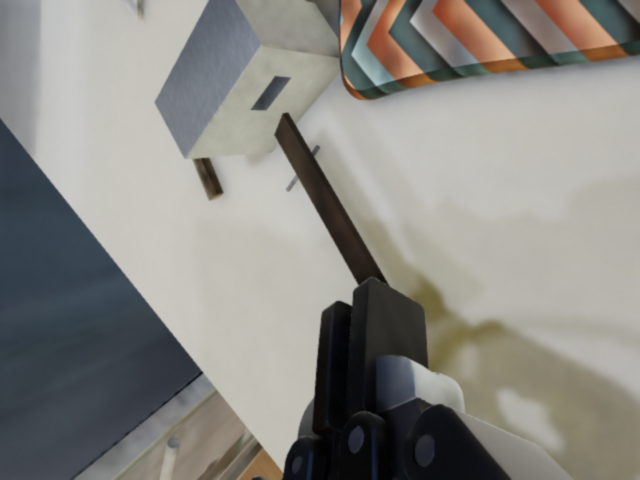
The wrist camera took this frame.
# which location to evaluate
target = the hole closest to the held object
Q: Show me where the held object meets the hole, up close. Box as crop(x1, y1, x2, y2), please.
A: crop(190, 30, 360, 200)
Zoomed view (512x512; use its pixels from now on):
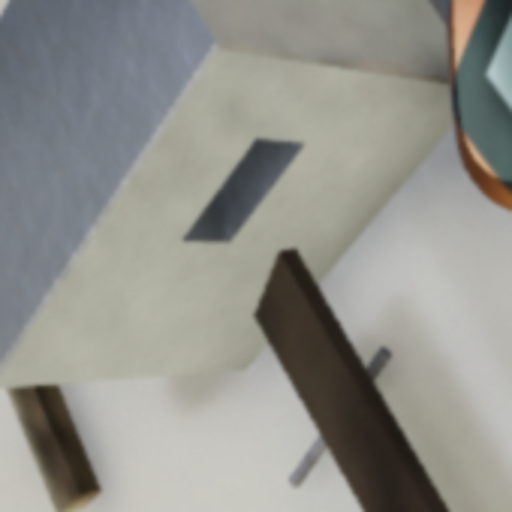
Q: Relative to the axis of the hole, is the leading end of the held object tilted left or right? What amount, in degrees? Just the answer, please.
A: 0.7 degrees right
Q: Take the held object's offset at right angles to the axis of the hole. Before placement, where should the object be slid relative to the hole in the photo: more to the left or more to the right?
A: It should be slid more to the right.
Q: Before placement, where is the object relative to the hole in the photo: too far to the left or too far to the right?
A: It's too far to the left.
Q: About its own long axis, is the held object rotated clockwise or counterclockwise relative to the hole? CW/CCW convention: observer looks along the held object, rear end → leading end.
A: counterclockwise
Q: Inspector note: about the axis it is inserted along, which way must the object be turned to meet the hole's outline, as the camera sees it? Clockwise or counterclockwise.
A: clockwise
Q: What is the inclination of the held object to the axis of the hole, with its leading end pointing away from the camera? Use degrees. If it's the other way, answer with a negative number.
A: 1.4
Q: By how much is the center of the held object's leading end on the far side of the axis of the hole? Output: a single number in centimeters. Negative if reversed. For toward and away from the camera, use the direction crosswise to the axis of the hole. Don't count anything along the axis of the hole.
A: 0.05
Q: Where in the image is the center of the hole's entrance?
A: x=242, y=193
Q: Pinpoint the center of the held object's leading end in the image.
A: x=272, y=280
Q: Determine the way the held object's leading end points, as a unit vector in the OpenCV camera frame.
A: [-0.48, -0.85, 0.23]
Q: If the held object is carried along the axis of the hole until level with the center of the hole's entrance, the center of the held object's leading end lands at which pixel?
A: x=227, y=205
